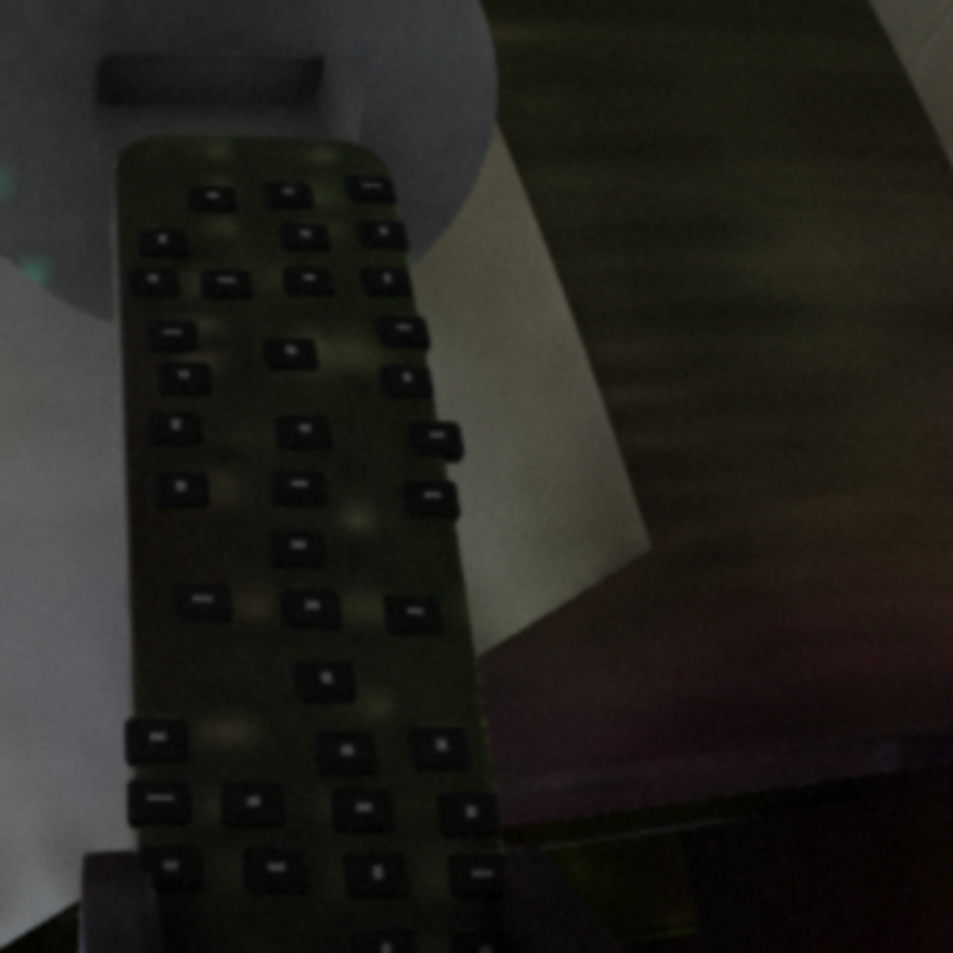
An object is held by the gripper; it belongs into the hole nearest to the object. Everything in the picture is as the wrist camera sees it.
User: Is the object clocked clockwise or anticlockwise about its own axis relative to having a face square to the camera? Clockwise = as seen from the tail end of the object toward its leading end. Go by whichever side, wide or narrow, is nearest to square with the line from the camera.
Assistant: clockwise
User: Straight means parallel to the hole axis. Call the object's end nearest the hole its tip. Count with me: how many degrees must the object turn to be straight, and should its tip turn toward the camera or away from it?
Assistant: 14 degrees, away from the camera.
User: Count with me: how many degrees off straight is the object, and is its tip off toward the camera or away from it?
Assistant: 14 degrees, toward the camera.
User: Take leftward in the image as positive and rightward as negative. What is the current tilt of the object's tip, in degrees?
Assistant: -8°
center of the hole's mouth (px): (228,115)
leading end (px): (245,174)
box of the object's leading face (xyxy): [132, 130, 359, 217]
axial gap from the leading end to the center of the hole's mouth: 21.6 mm
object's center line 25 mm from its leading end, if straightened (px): (271,255)
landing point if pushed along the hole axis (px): (225,116)
